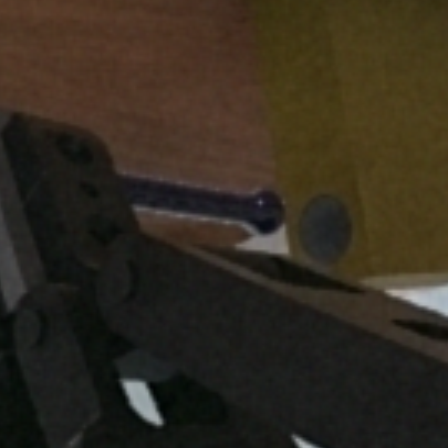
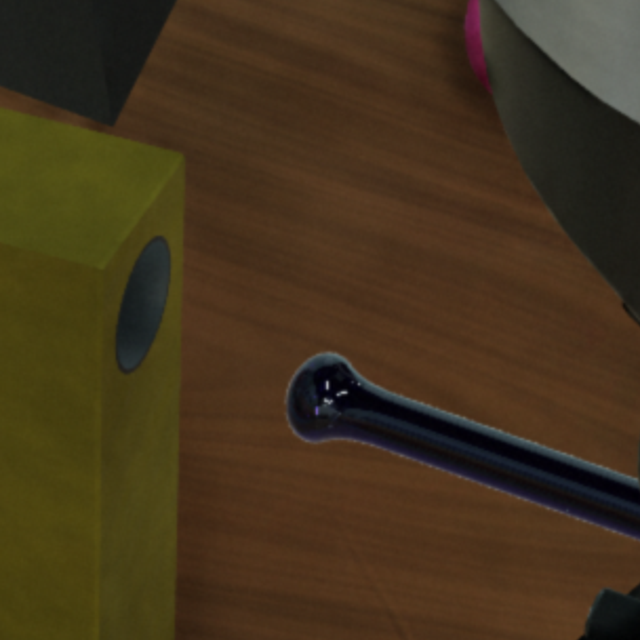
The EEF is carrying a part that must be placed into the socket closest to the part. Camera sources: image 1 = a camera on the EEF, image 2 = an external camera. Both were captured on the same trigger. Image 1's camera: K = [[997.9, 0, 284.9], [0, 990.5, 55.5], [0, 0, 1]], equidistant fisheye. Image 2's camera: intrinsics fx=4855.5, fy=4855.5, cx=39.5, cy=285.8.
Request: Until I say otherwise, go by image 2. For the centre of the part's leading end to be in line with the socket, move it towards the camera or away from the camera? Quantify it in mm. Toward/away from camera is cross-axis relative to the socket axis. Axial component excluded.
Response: 2.3 mm away
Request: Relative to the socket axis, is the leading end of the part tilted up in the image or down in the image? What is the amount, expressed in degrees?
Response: 4° up
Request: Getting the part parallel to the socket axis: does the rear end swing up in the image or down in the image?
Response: Up
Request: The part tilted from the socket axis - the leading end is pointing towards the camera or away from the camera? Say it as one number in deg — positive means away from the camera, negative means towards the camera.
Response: -1
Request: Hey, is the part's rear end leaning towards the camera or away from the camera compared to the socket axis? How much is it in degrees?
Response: 1° away
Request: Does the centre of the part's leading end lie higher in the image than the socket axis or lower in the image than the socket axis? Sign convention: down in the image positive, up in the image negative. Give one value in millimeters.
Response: 4.5
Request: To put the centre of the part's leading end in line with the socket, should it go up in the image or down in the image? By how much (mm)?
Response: 4.5 mm up
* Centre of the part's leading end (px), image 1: [276, 214]
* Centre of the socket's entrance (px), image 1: [324, 230]
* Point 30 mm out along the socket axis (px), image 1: [225, 228]
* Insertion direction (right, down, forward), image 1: [0.69, 0.14, 0.71]
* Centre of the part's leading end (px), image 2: [290, 386]
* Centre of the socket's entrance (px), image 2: [143, 305]
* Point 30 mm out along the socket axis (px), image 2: [395, 371]
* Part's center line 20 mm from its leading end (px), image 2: [458, 446]
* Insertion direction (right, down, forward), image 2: [-0.91, -0.24, 0.33]
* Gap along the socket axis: 19.5 mm
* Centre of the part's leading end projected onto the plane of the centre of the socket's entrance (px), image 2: [126, 342]
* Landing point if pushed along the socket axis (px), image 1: [338, 216]
